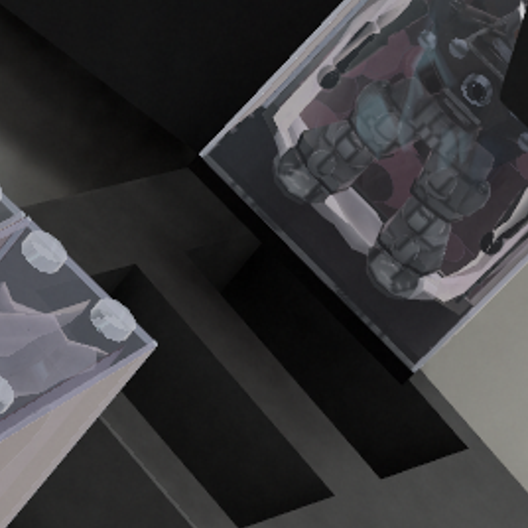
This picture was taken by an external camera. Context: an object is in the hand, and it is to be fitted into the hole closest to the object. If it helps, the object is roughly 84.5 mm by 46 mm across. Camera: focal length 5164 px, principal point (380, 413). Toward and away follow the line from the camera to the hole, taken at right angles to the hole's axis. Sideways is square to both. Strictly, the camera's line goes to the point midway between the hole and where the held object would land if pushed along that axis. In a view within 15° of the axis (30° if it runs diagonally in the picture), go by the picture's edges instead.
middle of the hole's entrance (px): (326, 350)
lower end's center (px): (326, 248)
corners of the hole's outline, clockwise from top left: (183, 251), (275, 226), (468, 448), (380, 479)
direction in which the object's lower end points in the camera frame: [-0.61, 0.60, 0.51]
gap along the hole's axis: 30.3 mm
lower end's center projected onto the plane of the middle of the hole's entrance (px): (264, 321)
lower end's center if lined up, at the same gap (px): (388, 278)
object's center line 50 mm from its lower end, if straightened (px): (430, 125)

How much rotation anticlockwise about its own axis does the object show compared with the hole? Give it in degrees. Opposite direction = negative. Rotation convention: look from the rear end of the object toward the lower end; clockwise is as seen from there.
13.5

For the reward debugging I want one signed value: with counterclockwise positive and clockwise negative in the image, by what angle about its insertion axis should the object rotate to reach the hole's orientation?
-13.5°

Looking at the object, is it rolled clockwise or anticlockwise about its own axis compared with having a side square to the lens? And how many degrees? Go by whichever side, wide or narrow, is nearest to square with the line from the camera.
clockwise, 2.3°

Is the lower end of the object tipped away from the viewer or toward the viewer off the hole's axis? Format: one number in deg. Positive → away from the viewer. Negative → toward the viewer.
2.0

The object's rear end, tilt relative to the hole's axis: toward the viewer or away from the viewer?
toward

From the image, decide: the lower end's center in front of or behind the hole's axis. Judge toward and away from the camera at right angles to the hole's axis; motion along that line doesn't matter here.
in front

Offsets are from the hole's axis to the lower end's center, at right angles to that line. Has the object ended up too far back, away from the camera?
No

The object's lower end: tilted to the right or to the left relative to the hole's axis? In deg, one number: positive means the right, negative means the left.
-3.6
